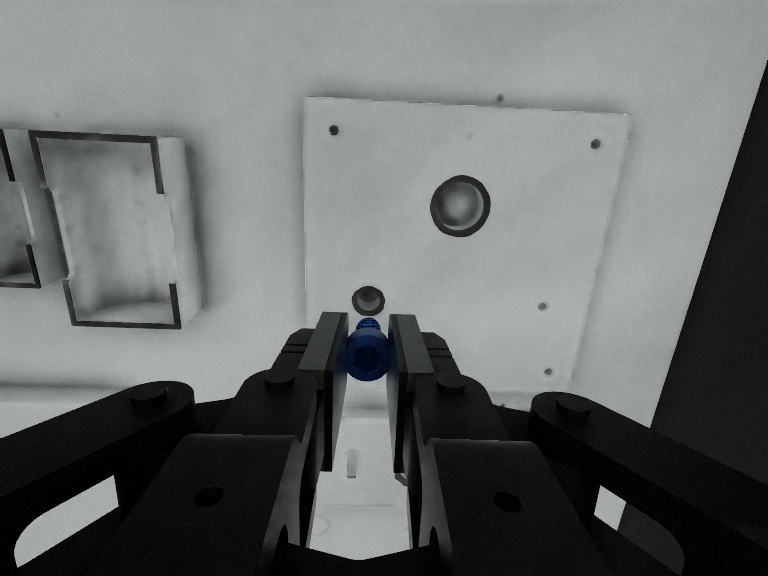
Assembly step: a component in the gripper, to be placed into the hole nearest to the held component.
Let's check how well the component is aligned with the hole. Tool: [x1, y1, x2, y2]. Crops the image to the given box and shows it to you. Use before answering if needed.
[300, 250, 440, 390]
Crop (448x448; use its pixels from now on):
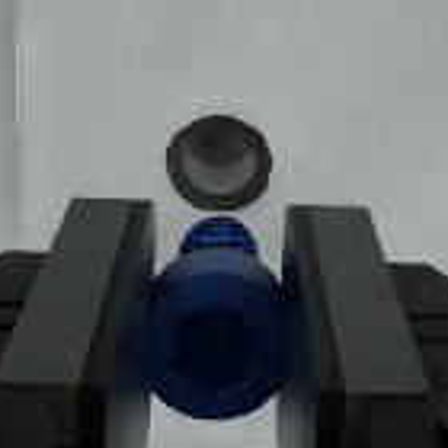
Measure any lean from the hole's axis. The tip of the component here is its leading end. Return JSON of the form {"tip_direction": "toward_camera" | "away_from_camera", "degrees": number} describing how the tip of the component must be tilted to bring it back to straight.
{"tip_direction": "toward_camera", "degrees": 10.0}
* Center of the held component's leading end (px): (218, 254)
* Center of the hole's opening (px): (219, 164)
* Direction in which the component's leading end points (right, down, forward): [-0.03, -0.16, 0.99]
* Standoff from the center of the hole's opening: 25.9 mm
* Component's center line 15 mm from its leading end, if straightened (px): (217, 324)
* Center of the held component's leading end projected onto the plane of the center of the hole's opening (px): (221, 162)
